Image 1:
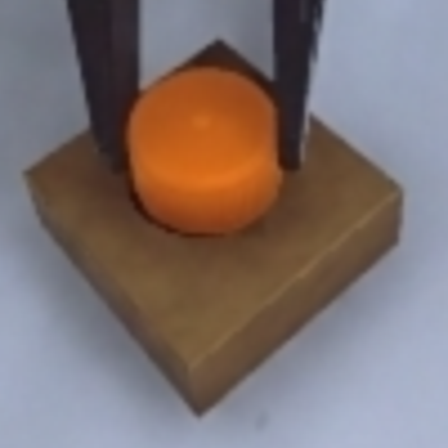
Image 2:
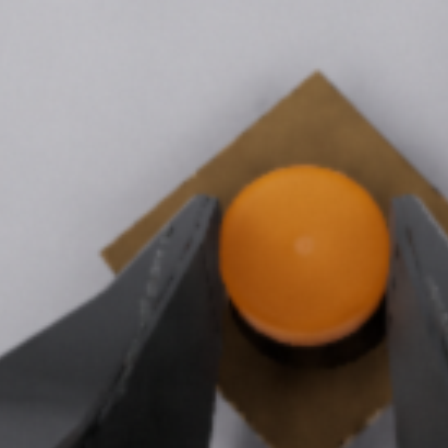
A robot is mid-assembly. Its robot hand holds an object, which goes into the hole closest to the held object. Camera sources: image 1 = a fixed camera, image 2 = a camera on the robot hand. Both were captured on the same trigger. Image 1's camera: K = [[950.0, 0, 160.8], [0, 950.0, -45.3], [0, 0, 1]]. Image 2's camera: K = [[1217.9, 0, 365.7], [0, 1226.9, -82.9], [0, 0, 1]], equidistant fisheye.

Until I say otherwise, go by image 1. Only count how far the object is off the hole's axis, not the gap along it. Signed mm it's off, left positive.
-0.7 mm
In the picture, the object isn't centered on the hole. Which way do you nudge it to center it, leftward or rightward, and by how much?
Leftward, 0.7 mm
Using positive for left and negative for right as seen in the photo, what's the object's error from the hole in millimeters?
-0.7 mm
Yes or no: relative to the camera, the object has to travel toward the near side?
No
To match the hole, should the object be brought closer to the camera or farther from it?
Farther
